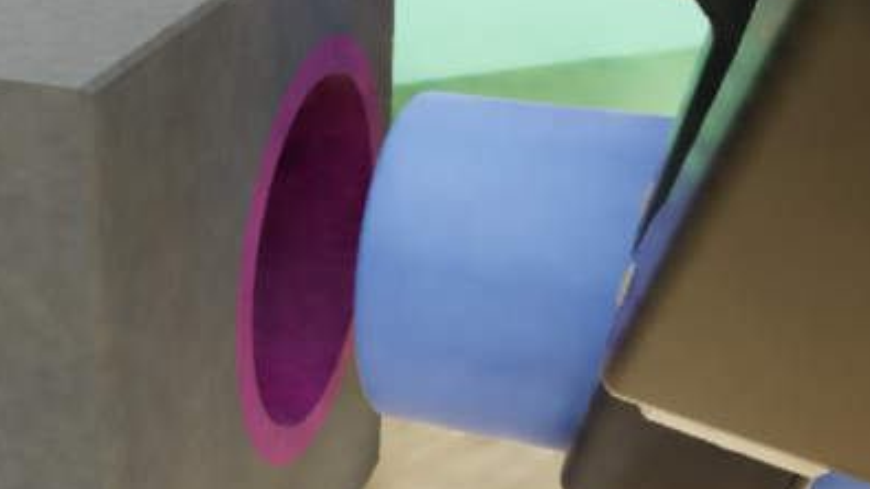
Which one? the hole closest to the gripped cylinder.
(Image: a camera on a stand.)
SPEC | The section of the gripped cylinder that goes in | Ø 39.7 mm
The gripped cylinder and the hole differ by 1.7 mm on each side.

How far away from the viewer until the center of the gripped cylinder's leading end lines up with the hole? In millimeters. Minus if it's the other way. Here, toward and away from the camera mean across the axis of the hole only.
-5
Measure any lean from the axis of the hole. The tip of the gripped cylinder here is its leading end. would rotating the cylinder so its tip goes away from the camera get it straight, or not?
no
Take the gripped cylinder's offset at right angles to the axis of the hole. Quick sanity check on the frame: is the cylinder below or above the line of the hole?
Above
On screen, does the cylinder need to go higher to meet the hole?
No
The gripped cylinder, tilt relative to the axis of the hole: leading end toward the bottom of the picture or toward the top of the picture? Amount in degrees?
1.4° down
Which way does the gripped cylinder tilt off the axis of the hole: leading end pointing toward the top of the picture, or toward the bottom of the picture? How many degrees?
1.4° down
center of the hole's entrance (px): (317, 250)
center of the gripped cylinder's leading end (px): (404, 253)
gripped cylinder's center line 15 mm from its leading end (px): (529, 270)
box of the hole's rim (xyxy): [252, 72, 371, 427]
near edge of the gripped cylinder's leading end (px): (353, 245)
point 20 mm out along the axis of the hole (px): (484, 278)
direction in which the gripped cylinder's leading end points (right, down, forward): [-0.91, -0.12, 0.41]
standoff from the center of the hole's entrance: 9 mm
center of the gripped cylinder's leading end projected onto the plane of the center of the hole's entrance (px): (330, 241)
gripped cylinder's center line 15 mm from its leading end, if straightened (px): (529, 273)
